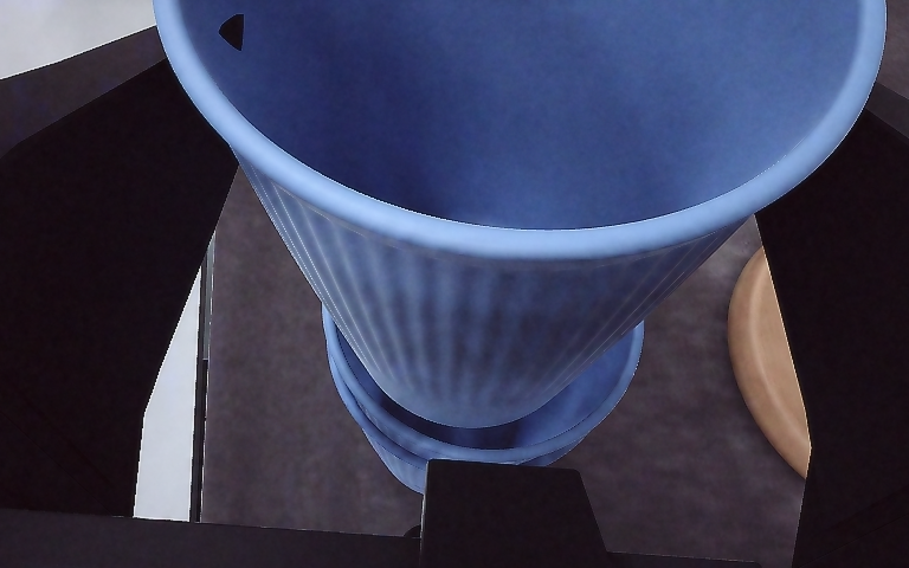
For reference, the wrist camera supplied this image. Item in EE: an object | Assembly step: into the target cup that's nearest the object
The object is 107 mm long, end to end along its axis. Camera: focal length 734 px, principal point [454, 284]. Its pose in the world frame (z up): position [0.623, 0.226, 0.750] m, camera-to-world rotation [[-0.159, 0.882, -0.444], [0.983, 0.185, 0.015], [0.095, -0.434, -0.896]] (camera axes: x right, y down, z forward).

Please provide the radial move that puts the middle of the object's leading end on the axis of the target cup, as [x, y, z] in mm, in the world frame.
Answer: [-8.2, 3.8, 0.0]
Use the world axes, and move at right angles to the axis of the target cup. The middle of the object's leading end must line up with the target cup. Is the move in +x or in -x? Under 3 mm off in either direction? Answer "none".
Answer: -x
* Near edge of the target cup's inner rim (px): [443, 442]
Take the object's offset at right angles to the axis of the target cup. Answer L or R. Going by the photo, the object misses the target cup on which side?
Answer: L
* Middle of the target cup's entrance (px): [486, 298]
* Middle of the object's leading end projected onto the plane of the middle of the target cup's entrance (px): [467, 324]
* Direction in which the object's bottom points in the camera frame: [-0.04, 0.45, 0.89]
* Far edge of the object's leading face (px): [498, 224]
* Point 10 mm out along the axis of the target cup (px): [492, 280]
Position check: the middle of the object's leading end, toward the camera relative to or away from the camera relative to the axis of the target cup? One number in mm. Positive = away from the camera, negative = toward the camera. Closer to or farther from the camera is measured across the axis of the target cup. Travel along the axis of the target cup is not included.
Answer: -8.6
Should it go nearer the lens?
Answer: No
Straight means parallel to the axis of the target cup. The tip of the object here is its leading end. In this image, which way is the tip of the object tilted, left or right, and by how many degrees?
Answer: Right, 3.4 degrees
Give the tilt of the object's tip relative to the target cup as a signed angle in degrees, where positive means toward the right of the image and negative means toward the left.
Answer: +3.4°
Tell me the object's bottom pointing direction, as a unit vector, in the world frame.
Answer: [0.00, 0.06, -1.00]
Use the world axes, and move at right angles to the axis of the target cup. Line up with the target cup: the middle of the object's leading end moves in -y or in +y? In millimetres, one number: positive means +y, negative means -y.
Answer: +3.8
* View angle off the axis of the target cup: 26.0 degrees
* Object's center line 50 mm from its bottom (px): [484, 206]
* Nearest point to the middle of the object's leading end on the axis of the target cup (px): [489, 290]
